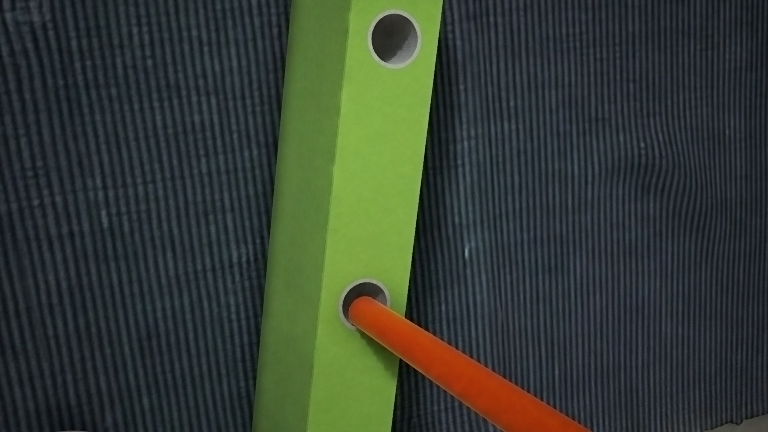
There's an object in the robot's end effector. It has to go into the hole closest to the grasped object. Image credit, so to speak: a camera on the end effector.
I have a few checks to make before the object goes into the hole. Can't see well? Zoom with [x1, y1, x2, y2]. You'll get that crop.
[310, 260, 420, 370]
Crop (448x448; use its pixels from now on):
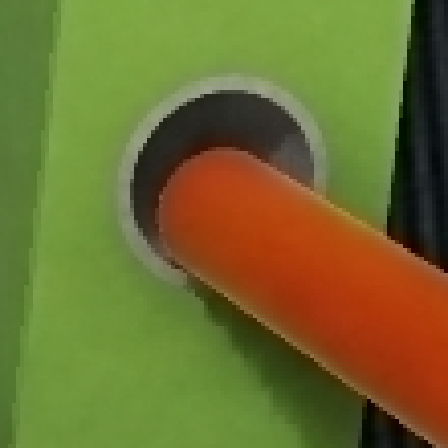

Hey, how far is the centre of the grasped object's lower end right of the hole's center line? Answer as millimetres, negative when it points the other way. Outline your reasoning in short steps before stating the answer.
Leading end at x=215, y=209, hole at x=223, y=183
Gap along the axis ≈ 1.1 mm
Pushed straight in, it lands at x=209, y=204
Its miss has a component of 13.8 px left
Scale that way ≈ 14.61 px/mm
Offset = 13.8 / 14.61 = 0.9 mm
Answer: -0.9

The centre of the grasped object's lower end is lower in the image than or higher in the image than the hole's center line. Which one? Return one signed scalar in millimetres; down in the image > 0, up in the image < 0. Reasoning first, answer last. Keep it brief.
Leading end at x=215, y=209, hole at x=223, y=183
Gap along the axis ≈ 1.1 mm
Pushed straight in, it lands at x=209, y=204
Its miss has a component of 19.0 px down in the image
Scale that way ≈ 14.76 px/mm
Offset = 19.0 / 14.76 = 1.3 mm
Answer: 1.3

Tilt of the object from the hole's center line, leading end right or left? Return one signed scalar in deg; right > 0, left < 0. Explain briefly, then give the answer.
Leading end at x=215, y=209
20 mm back along its center line: x=352, y=299
If it were straight, that would be at x=328, y=307
The difference has a component of 24.6 px right
At about 15.86 px/mm, that's 24.6 / 15.86 = 1.6 mm
Its rear end leans asin(1.6 / 20) = 5° that way, so its leading end points left
Answer: -5

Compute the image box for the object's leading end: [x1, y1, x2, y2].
[155, 146, 274, 272]

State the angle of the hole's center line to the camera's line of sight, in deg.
26°

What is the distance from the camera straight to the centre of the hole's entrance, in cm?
21.3 cm

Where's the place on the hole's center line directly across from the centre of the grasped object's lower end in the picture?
x=229, y=188
